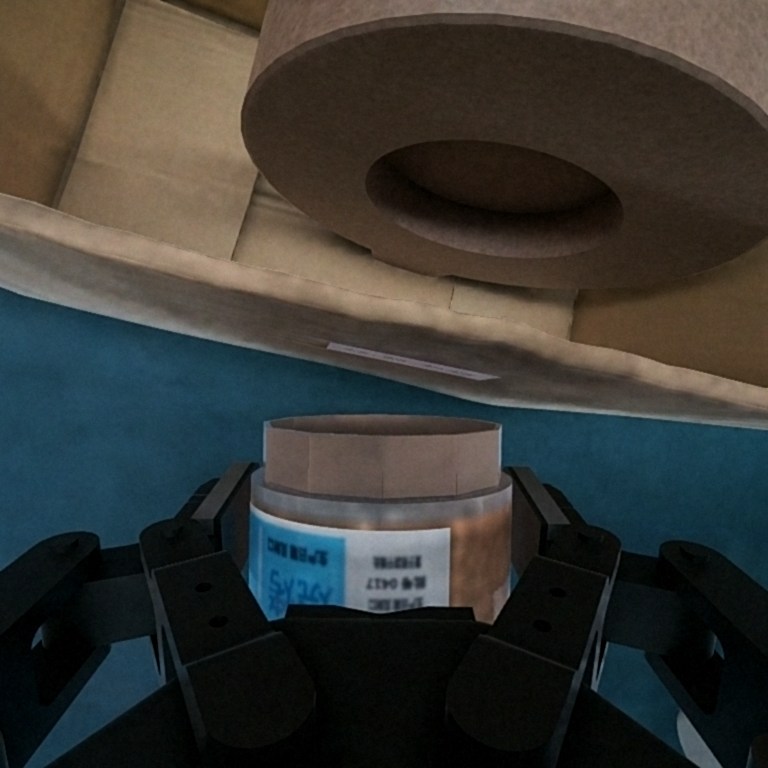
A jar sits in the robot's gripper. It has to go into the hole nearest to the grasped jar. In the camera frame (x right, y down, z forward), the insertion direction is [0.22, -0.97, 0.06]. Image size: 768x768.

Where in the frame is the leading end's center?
(382, 422)
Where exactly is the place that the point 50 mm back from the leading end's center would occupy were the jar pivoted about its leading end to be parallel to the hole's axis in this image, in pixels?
(341, 606)
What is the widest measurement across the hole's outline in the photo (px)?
260 px
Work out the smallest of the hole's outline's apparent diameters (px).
112 px
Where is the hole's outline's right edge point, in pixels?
(614, 236)
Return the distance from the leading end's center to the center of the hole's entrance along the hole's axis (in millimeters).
63 mm
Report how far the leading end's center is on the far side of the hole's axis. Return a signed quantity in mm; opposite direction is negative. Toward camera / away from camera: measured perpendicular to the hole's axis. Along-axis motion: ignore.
-1
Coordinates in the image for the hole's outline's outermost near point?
(511, 144)
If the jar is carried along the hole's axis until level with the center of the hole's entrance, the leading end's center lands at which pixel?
(432, 199)
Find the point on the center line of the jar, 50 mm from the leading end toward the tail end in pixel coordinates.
(379, 606)
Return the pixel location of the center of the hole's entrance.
(487, 211)
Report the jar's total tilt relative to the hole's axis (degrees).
12°
